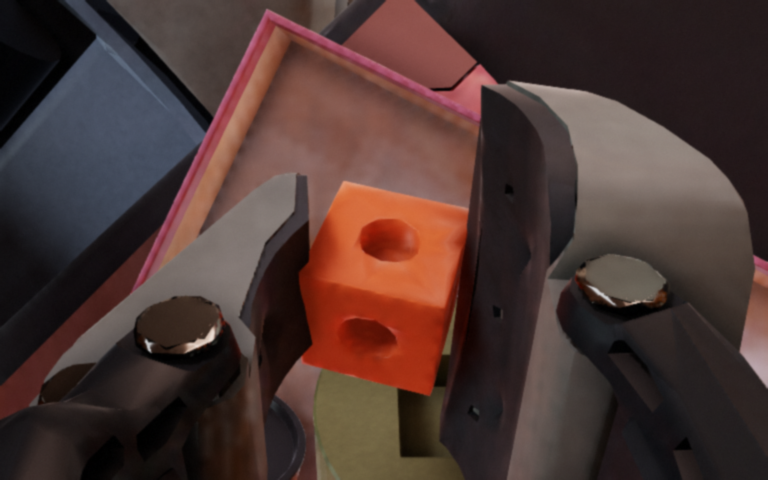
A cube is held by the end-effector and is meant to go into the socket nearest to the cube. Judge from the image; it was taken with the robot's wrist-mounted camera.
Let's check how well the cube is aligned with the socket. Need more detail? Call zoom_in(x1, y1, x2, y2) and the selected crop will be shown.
zoom_in(190, 10, 660, 480)
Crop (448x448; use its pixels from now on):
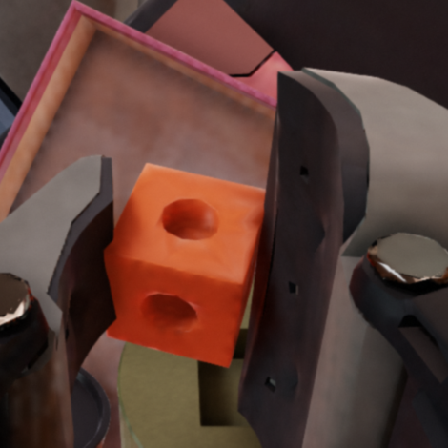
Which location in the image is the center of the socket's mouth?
[254, 374]
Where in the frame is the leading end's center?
[183, 304]
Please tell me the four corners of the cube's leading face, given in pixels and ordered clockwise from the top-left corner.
[143, 248], [254, 275], [229, 369], [105, 337]
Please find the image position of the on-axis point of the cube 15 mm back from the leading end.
[189, 241]
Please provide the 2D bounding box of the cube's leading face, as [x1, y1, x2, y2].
[105, 248, 254, 369]
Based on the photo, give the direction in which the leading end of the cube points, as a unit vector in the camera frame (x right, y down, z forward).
[-0.06, 0.71, 0.70]
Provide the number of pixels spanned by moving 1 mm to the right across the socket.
4.8
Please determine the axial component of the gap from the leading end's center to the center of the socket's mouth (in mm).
35.7 mm
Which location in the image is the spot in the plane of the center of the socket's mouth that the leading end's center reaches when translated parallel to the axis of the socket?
[178, 416]
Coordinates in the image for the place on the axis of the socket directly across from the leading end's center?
[275, 260]
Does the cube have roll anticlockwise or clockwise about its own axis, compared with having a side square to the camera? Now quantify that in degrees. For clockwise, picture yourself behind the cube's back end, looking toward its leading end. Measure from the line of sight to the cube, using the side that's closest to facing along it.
clockwise, 11°
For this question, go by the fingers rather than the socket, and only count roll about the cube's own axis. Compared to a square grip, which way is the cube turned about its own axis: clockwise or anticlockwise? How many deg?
clockwise, 16°
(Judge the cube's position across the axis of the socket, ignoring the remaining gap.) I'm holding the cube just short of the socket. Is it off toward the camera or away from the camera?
It's off toward the camera.
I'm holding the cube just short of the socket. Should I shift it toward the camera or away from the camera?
I should shift it away from the camera.
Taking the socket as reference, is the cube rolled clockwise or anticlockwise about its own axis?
clockwise
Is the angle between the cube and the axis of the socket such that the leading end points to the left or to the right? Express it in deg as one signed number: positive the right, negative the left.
-1
